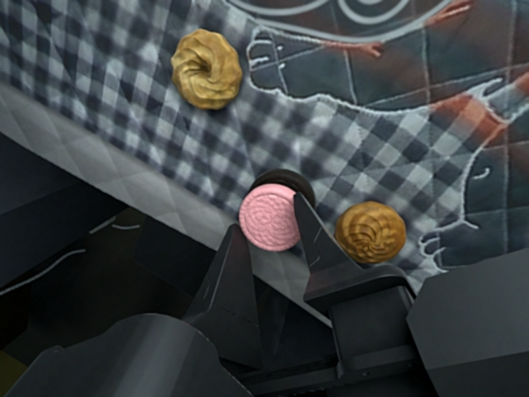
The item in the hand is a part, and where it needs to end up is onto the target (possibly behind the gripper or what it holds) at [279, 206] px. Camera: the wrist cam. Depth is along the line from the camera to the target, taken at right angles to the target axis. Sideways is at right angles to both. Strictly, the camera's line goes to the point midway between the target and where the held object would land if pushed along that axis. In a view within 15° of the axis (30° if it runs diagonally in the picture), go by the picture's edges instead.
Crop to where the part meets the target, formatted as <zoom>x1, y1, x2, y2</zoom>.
<zoom>200, 130, 350, 280</zoom>
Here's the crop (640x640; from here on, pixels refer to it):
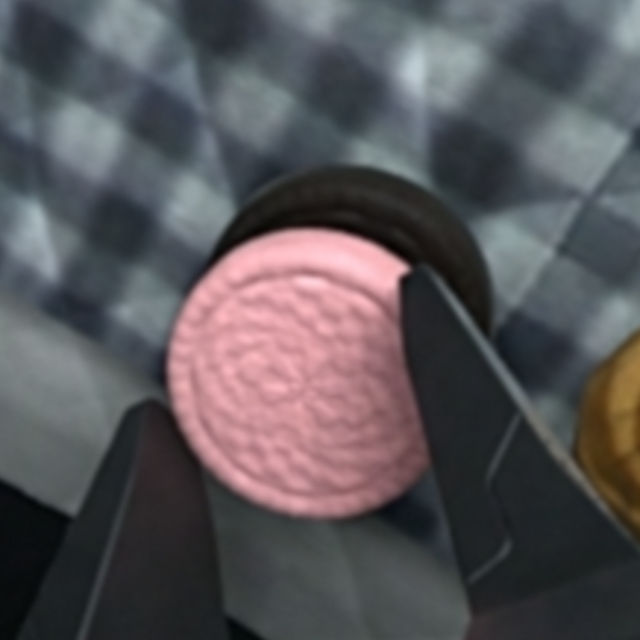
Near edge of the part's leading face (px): (378, 244)
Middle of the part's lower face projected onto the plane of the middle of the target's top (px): (322, 356)
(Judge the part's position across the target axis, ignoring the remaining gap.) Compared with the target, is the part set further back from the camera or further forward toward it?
Further back
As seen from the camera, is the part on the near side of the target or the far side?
far
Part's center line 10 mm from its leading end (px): (303, 391)
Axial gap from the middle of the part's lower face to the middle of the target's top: 2 mm
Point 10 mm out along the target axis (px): (322, 358)
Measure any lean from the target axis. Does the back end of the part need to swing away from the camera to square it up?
Yes
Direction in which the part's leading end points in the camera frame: [0.24, -0.32, 0.92]
